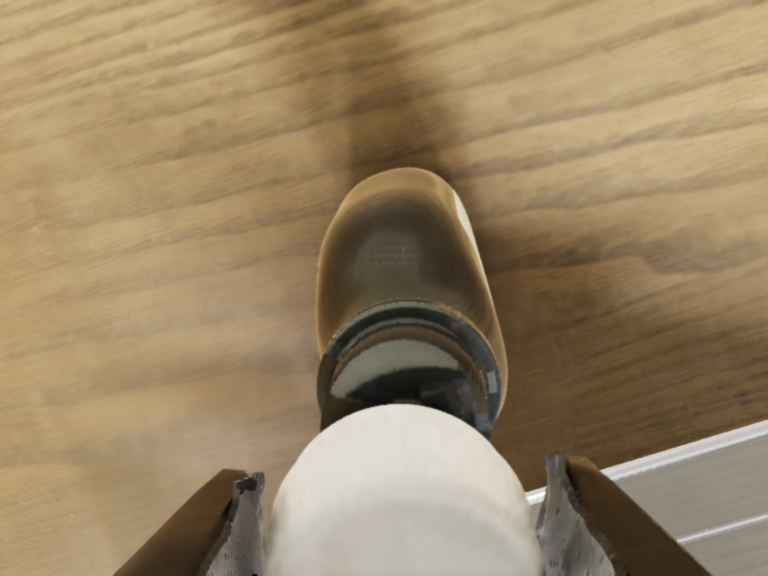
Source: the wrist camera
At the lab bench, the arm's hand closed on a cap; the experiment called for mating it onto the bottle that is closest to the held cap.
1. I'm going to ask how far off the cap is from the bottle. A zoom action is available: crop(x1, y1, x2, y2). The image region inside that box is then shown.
crop(200, 226, 550, 576)
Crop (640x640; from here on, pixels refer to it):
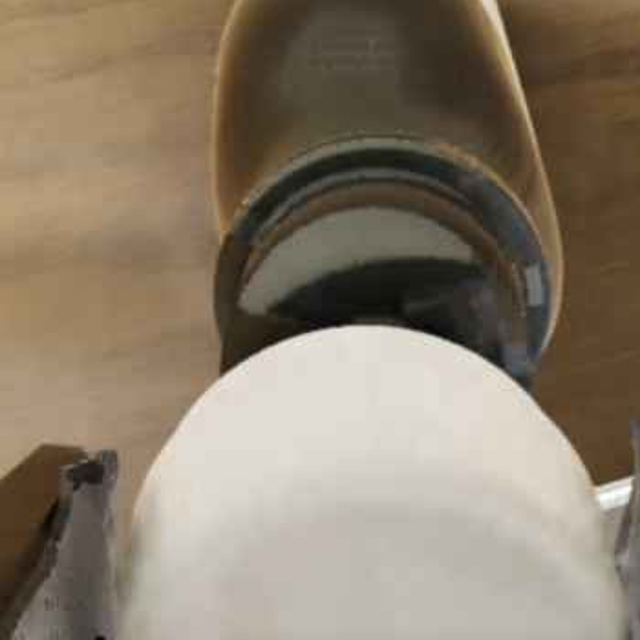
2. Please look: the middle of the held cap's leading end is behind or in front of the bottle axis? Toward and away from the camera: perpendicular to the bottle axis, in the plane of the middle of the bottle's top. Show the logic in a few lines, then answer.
Leading end at (364, 524), bottle at (374, 375)
Gap along the axis ≈ 15.6 mm
Pushed straight on, it lands at (372, 420)
Its miss has a component of 45.6 px away from the viewer
Scale that way ≈ 11.85 px/mm
Offset = 45.6 / 11.85 = 3.8 mm
Final answer: Behind
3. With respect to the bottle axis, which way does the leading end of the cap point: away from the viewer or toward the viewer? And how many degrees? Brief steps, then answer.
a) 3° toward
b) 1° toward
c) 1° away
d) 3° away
If it were straight, the cap would be seen about 30° from end-on
It's seen about 27° from end-on
Its back end leans 30 - 27 = 3° toward the viewer, so its leading end points away from the viewer
Final answer: d
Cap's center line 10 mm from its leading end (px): (369, 602)
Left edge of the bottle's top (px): (218, 361)
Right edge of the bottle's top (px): (532, 389)
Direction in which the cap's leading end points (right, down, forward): [-0.01, -0.21, 0.98]
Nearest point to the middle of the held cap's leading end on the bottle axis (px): (366, 473)
